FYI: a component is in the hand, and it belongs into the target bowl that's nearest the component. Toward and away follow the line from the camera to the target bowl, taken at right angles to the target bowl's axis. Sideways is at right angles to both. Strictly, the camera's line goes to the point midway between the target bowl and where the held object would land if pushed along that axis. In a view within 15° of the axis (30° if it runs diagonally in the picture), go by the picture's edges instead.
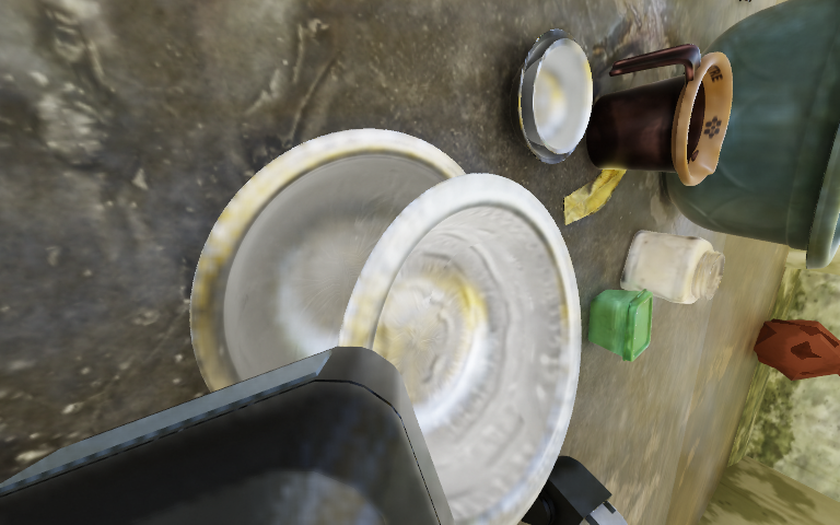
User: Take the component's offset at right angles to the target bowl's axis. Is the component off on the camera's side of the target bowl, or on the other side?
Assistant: the other side
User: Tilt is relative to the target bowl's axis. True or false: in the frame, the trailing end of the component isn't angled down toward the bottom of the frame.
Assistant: True
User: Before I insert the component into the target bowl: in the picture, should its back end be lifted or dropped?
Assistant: Dropped
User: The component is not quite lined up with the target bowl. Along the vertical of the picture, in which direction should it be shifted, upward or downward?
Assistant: Upward
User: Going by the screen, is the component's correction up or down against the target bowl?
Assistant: The correction is up on the screen.
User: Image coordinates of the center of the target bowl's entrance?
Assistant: (387, 301)
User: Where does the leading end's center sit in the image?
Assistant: (417, 337)
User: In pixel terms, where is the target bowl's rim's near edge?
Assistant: (256, 212)
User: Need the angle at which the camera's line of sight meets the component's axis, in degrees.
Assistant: 42
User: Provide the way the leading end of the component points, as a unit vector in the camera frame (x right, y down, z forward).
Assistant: [-0.65, 0.02, 0.76]
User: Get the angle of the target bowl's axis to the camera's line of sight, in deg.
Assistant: 36
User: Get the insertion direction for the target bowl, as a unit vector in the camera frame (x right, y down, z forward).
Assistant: [-0.58, -0.22, 0.78]
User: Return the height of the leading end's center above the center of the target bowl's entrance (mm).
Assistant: 32.9
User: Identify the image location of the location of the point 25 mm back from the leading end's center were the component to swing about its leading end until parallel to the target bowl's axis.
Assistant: (442, 354)
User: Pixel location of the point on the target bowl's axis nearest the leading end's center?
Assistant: (413, 317)
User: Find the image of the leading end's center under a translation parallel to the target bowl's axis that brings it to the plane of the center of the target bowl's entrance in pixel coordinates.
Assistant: (390, 318)
